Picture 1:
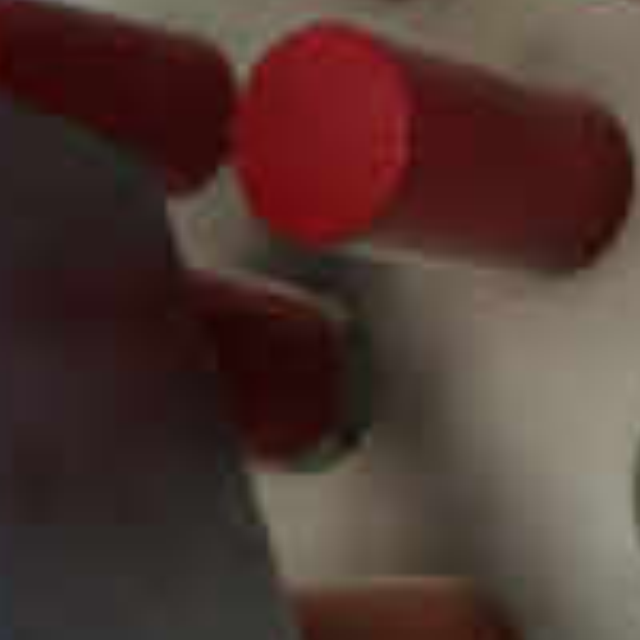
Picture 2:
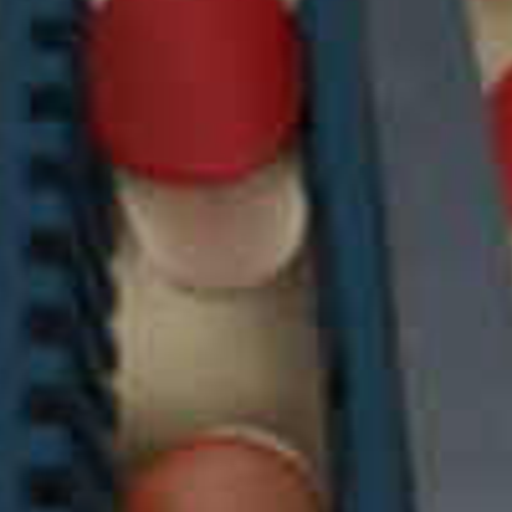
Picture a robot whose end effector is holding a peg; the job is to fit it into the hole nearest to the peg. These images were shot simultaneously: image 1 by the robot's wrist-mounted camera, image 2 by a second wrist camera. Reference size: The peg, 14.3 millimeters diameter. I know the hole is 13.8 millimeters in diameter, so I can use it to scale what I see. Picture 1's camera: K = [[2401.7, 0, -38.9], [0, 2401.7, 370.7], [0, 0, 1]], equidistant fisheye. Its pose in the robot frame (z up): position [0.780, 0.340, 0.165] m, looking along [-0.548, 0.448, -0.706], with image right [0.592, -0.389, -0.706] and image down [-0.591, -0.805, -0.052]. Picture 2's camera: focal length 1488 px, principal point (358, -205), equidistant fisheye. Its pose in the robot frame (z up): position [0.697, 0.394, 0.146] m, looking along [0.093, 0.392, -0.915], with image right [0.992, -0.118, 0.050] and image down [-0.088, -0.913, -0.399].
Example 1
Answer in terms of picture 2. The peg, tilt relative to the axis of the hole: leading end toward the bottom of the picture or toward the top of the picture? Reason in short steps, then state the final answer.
Leading end at (220, 212)
30 mm back along its center line: (201, 115)
If it were straight, that would be at (202, 152)
The difference has a component of 37.4 px toward the top of the picture
At about 14.85 px/mm, that's 37.4 / 14.85 = 2.5 mm
Its rear end leans asin(2.5 / 30) = 5° that way, so its leading end points toward the bottom of the picture
=> Down

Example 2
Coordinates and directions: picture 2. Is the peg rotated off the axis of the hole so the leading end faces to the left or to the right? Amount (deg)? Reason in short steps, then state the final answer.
Leading end at (220, 212)
30 mm back along its center line: (201, 115)
If it were straight, that would be at (202, 152)
The difference has a component of 2.1 px to the left
At about 15.19 px/mm, that's 2.1 / 15.19 = 0.1 mm
Its rear end leans asin(0.1 / 30) = 0° that way
=> 0°
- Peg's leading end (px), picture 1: (275, 379)
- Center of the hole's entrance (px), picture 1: (302, 382)
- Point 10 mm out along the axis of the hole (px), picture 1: (222, 376)
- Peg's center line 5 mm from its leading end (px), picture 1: (233, 371)
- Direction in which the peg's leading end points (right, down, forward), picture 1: [0.73, 0.12, 0.67]
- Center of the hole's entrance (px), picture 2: (219, 217)
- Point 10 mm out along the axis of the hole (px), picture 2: (214, 201)
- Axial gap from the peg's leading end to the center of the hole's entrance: 3.7 mm
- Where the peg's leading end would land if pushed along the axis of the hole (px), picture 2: (221, 217)
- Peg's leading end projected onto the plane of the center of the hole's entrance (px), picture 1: (304, 381)

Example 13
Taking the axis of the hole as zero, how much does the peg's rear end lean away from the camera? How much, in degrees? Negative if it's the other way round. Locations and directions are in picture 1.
+3
